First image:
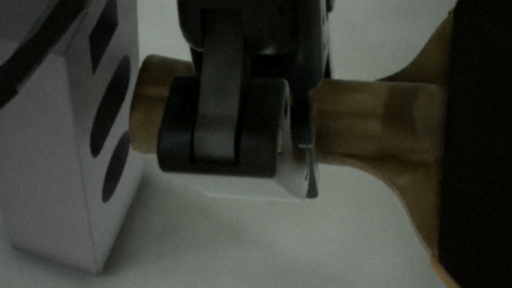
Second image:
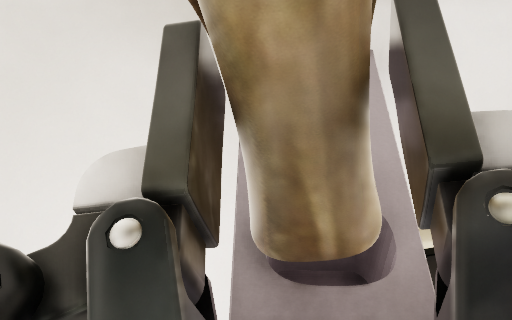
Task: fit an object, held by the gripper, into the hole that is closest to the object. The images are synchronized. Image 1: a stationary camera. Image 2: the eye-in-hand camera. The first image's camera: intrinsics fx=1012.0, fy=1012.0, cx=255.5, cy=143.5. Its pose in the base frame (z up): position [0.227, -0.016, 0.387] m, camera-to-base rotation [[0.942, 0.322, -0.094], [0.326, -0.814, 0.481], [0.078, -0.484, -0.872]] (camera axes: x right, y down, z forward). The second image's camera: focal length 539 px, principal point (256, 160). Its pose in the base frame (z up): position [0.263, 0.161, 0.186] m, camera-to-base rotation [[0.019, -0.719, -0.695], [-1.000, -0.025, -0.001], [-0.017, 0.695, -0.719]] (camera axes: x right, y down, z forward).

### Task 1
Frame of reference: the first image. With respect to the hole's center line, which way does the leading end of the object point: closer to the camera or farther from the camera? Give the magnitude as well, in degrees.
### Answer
farther, 4.2°
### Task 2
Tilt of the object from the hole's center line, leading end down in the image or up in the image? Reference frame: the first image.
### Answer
down
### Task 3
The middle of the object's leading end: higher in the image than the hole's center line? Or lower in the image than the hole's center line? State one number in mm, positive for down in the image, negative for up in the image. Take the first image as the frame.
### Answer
-4
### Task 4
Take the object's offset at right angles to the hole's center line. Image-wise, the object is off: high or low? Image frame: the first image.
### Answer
High
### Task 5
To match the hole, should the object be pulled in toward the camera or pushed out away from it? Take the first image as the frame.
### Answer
Pulled in
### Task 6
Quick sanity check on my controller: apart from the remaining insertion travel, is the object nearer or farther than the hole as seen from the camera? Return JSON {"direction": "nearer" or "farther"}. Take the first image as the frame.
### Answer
{"direction": "farther"}
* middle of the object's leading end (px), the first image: (141, 104)
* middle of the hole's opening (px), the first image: (111, 106)
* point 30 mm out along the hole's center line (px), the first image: (195, 133)
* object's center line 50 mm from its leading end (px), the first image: (288, 117)
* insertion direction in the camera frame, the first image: [-0.95, -0.30, 0.08]
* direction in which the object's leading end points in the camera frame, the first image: [-0.98, -0.10, 0.15]
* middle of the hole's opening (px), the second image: (329, 240)
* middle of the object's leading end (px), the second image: (315, 218)
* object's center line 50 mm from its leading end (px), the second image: (296, 82)
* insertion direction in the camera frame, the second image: [0.00, 0.72, 0.69]
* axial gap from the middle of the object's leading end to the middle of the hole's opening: 9 mm
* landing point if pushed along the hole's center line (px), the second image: (312, 239)
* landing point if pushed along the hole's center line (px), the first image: (116, 96)
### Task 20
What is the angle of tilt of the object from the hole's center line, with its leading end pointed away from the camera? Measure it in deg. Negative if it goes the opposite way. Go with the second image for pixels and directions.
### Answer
10.8
